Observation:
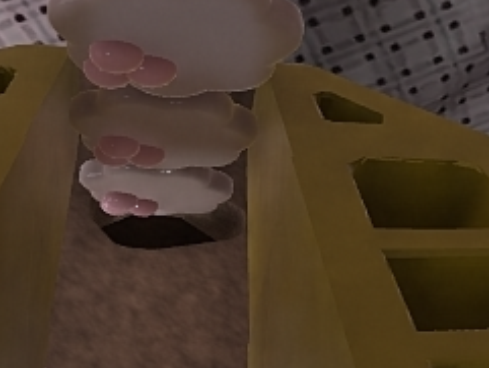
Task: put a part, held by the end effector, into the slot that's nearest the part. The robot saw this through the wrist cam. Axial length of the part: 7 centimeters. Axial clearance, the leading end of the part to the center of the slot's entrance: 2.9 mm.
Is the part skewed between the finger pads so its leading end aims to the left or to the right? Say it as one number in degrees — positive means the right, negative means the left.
-2
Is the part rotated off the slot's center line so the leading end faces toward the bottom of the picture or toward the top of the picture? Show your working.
Leading end at [153, 207]
50 mm back along its center line: [172, 58]
If it were straight, that would be at [181, 103]
The difference has a component of 46.0 px toward the top of the picture
At about 11.26 px/mm, that's 46.0 / 11.26 = 4.1 mm
Its tail end leans asin(4.1 / 50) = 5° that way, so its leading end points toward the bottom of the picture
So: down
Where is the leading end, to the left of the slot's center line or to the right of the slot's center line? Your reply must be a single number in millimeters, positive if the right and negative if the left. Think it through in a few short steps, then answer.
Leading end at [153, 207], slot at [168, 214]
Gap along the axis ≈ 2.9 mm
Pushed straight in, it lands at [152, 210]
Its miss has a component of 15.8 px to the left
Scale that way ≈ 7.15 px/mm
Offset = 15.8 / 7.15 = 2.2 mm
So: -2.2
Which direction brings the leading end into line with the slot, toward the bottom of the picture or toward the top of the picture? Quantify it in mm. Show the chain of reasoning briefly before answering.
Leading end at [153, 207], slot at [168, 214]
Gap along the axis ≈ 2.9 mm
Pushed straight in, it lands at [152, 210]
Its miss has a component of 2.9 px toward the top of the picture
Scale that way ≈ 6.92 px/mm
Offset = 2.9 / 6.92 = 0.4 mm
So: down, 0.4 mm
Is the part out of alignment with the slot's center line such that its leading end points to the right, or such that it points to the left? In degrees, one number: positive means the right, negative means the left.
1
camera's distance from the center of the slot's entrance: 12.5 cm
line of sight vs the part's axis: 15°
